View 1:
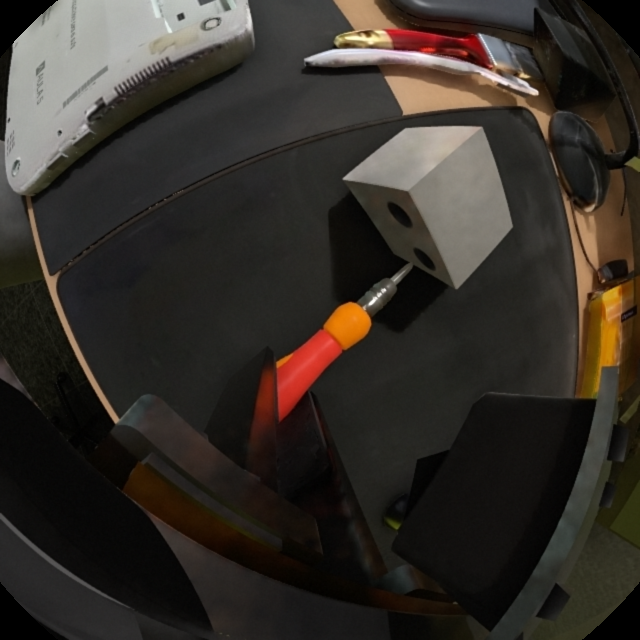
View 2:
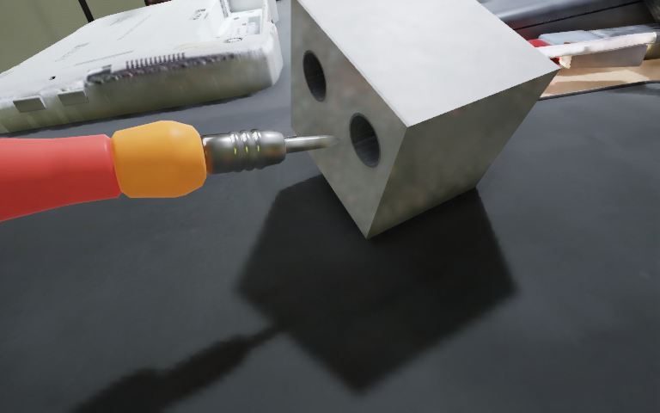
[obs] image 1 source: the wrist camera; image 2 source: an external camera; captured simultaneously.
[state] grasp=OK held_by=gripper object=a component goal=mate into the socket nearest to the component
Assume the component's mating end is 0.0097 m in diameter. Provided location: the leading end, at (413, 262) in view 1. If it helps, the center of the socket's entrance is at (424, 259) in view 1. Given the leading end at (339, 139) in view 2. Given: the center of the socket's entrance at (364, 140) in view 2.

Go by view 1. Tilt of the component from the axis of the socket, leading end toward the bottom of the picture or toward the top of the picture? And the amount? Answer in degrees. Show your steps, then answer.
Leading end at (413, 262)
50 mm back along its center line: (336, 335)
If it were straight, that would be at (336, 336)
The difference has a component of 0.1 px toward the bottom of the picture
At about 2.27 px/mm, that's 0.1 / 2.27 = 0.0 mm
Its back end leans asin(0.0 / 50) = 0° that way
So: 0 degrees
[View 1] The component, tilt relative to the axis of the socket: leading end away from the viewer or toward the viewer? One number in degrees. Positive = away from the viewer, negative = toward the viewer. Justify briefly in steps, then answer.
If it were straight, the component would be seen about 73° from end-on
It's seen about 61° from end-on
Its back end leans 73 - 61 = 12° toward the viewer, so its leading end points away from the viewer
So: 12
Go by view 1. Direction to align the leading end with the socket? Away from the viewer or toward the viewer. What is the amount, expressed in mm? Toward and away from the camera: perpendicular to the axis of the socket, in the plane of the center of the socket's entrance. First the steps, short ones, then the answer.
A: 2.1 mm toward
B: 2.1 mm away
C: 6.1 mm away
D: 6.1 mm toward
View 1: leading end at (413, 262), socket at (424, 259)
View 2: leading end at (339, 139), socket at (364, 140)
Let g be the gap along the axis, d the offset away from view 1's camera, and s the offset downward in view 1
s ≈ -2.6 mm
In view 1 it looks 4.8 mm out along the axis: 0.95 g + 0.32 d = 4.8
In view 2 it looks -2.6 mm across the axis (down is positive): 0.98 d + 0.22 s = -2.6
Solving: g = 5.7 mm, d = -2.1 mm
So: B
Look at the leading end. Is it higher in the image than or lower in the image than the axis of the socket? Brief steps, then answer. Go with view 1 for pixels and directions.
Leading end at (413, 262), socket at (424, 259)
Gap along the axis ≈ 5.8 mm
Pushed straight in, it lands at (421, 254)
Its miss has a component of 5.5 px toward the top of the picture
Scale that way ≈ 2.11 px/mm
Offset = 5.5 / 2.11 = 2.6 mm
So: higher
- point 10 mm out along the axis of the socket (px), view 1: (410, 273)
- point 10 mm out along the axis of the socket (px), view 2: (331, 153)
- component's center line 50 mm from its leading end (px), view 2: (128, 164)
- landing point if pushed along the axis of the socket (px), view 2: (357, 133)
